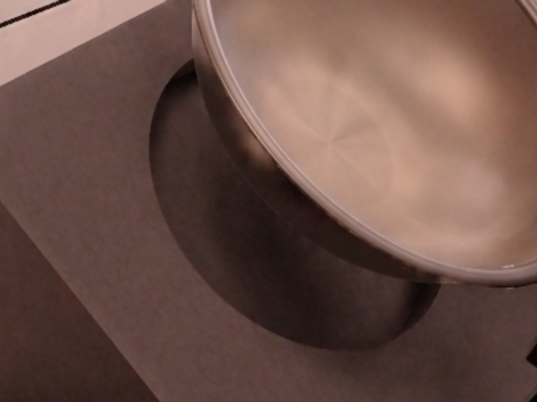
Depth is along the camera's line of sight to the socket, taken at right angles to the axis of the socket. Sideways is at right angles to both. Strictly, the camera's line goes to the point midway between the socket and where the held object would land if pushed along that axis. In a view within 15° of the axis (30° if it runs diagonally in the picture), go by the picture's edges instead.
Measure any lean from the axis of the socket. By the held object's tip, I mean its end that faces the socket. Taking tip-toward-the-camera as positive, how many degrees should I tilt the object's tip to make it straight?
-4.9 degrees
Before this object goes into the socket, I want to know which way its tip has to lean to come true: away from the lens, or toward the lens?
Away from the lens
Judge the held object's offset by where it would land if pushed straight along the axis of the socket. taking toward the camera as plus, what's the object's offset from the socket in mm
+5.9 mm
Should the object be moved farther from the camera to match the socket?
Yes
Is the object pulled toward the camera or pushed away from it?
pulled
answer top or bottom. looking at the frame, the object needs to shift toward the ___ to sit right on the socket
bottom
